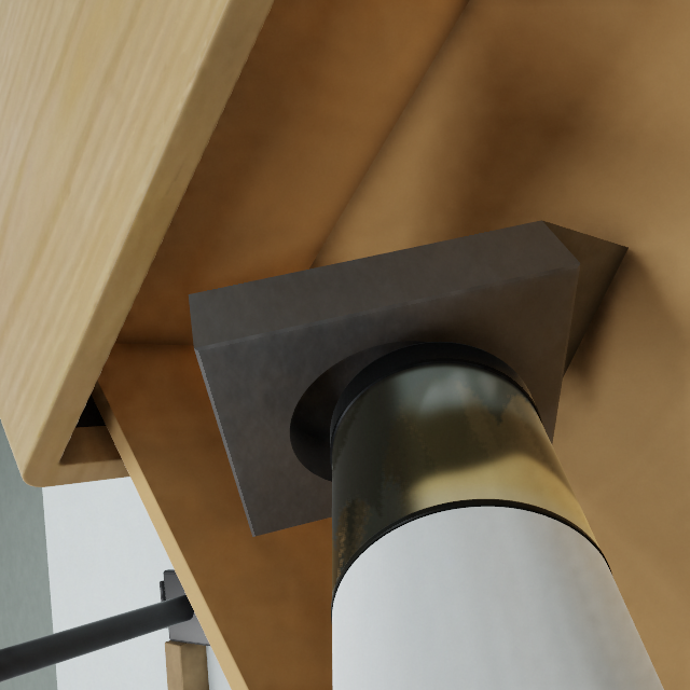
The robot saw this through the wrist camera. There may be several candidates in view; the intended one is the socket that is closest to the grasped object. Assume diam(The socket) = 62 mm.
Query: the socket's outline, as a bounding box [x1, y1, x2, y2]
[290, 341, 482, 485]

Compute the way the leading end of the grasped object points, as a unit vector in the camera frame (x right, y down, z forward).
[-0.01, -0.46, 0.89]

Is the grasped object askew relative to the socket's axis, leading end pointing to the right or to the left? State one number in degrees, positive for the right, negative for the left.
7.4

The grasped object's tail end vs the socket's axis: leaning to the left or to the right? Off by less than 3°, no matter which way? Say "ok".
left

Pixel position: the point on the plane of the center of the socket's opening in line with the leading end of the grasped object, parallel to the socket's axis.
[421, 406]

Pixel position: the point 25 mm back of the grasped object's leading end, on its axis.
[444, 484]

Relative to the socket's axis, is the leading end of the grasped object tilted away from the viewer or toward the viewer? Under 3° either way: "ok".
away

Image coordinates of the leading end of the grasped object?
[432, 431]

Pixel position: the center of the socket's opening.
[388, 419]
